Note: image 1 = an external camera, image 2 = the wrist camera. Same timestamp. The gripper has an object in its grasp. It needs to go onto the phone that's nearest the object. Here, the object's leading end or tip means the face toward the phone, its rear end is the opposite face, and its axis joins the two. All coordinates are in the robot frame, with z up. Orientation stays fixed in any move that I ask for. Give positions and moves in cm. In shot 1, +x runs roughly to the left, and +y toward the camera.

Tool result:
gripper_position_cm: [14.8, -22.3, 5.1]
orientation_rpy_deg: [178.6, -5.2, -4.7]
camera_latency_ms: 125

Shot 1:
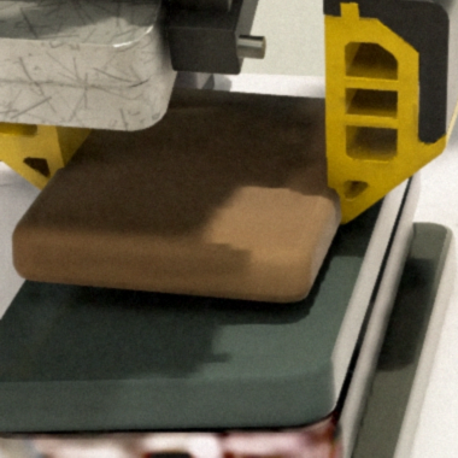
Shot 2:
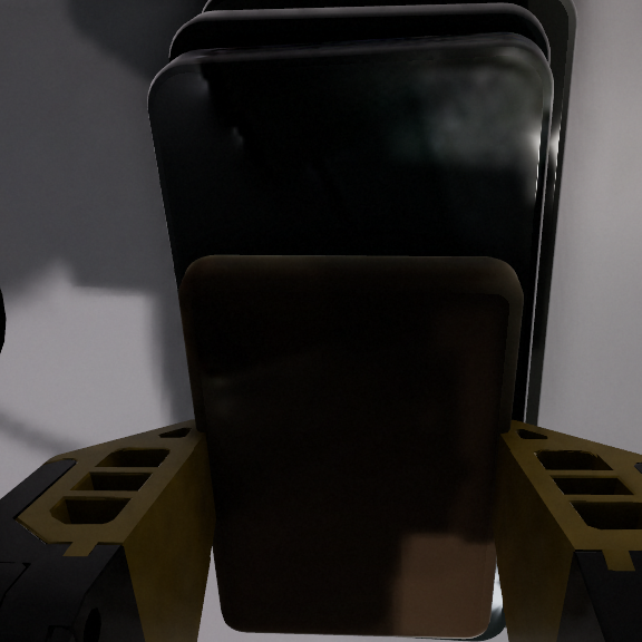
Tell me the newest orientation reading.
[178.6, -5.2, -4.7]

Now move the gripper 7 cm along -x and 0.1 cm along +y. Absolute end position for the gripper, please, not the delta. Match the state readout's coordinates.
[7.8, -22.2, 5.1]
